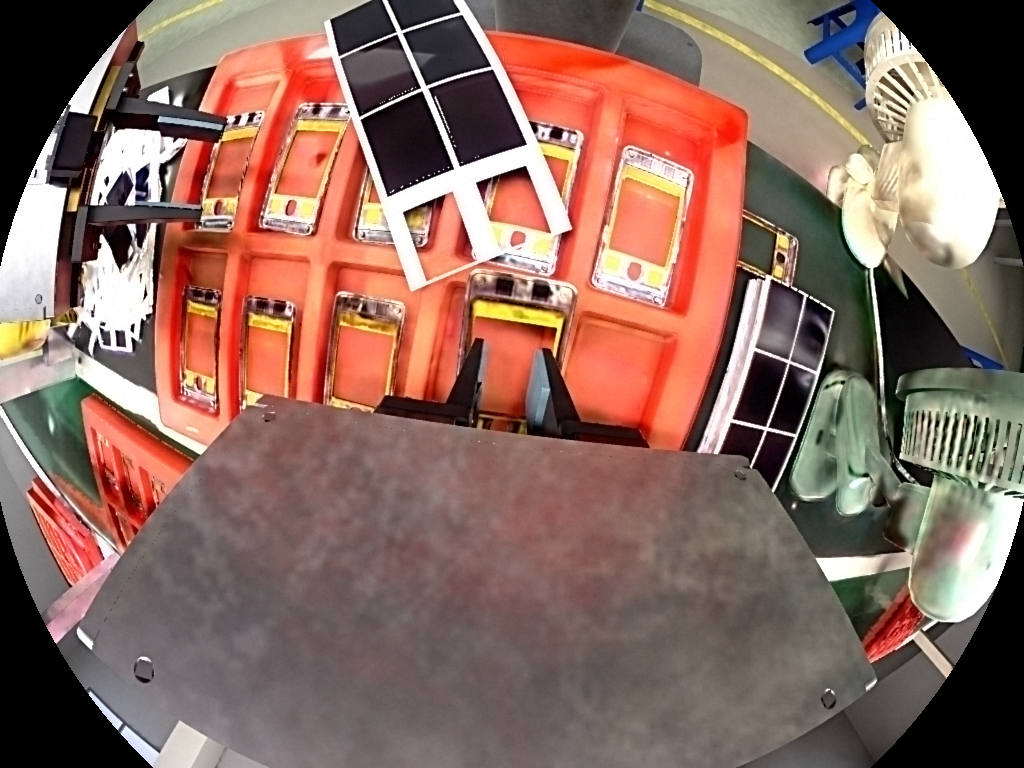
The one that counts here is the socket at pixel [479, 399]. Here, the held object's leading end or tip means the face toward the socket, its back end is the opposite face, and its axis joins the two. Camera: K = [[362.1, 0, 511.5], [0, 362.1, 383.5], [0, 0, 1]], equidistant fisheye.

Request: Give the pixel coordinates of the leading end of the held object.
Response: (508, 373)

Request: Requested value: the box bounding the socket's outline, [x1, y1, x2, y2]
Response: [412, 278, 559, 501]

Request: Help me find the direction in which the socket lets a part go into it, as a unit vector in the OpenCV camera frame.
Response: [0.00, -0.24, 0.97]

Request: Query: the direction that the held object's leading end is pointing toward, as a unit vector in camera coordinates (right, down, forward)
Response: [-0.01, -0.42, 0.91]

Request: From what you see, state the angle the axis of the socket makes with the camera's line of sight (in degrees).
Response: 17

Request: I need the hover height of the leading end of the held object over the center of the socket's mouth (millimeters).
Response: 29

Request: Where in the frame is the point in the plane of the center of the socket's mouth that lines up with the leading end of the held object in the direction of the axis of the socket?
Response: (508, 362)

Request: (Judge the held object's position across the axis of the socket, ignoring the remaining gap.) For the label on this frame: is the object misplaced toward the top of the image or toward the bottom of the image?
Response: Top

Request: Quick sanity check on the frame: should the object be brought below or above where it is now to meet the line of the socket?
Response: Below

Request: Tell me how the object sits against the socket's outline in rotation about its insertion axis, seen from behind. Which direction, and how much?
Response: Counterclockwise, 3 degrees

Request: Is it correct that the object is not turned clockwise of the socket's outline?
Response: Yes

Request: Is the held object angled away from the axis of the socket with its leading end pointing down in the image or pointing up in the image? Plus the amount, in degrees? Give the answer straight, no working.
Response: 11° up

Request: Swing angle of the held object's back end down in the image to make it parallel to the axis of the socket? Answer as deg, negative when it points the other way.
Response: -11
